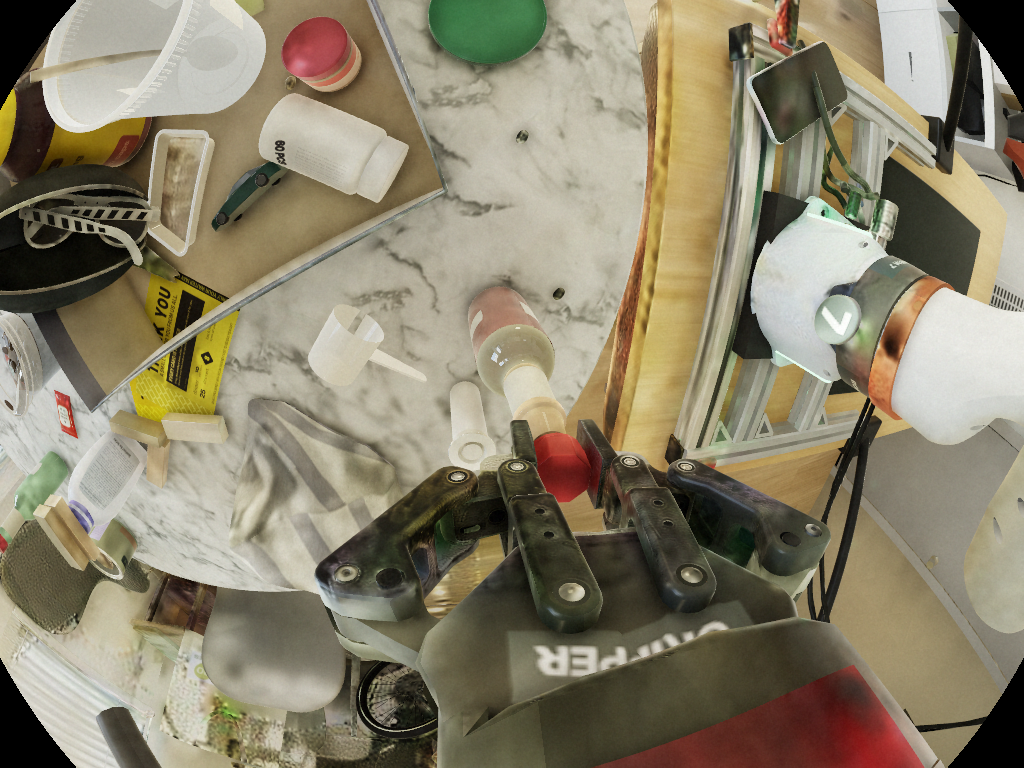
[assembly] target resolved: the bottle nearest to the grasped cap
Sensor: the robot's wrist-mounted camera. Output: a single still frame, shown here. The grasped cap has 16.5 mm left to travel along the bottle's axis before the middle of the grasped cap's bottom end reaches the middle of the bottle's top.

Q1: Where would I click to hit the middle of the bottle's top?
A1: (549, 447)
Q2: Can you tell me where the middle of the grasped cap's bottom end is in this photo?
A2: (554, 457)
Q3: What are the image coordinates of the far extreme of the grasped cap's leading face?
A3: (562, 478)
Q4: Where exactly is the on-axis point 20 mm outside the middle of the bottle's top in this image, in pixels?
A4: (561, 476)
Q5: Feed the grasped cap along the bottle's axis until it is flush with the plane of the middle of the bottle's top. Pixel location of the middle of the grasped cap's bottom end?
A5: (544, 433)
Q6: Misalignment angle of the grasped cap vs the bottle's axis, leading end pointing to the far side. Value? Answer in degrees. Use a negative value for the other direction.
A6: 6
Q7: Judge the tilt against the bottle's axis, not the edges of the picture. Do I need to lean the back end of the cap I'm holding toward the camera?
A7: No.
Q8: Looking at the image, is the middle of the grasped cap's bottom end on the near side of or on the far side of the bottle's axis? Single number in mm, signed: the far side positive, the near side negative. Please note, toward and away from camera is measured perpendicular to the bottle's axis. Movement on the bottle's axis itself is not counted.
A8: -8.3
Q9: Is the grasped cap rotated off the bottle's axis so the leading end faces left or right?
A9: right
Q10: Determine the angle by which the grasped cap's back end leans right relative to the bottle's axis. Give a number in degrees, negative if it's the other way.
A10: -3
